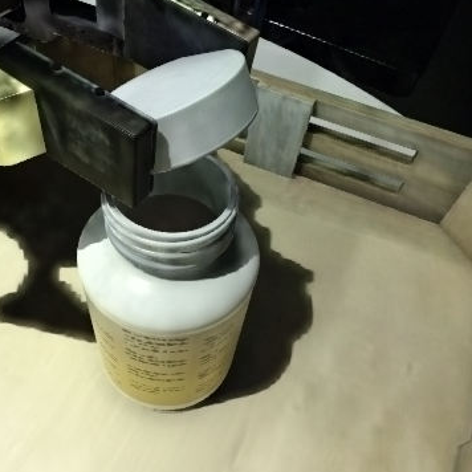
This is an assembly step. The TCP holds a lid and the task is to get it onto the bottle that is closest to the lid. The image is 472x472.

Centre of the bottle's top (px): (172, 187)
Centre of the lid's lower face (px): (181, 131)
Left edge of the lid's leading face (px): (110, 157)
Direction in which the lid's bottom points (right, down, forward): [0.33, 0.71, 0.63]
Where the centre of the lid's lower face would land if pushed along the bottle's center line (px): (180, 166)
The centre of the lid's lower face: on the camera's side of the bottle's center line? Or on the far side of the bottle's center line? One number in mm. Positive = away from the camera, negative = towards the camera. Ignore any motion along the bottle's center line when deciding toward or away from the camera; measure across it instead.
8
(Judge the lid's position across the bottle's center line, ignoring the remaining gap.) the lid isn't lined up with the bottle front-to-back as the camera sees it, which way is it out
back, away from the camera
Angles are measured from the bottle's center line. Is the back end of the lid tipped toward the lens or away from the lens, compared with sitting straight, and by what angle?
Away from the lens, 15°
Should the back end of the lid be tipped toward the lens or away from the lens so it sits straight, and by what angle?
Toward the lens, 15°
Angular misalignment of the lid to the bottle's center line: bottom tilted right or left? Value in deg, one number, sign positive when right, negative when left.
23
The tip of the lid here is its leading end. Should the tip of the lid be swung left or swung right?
It should be swung left.
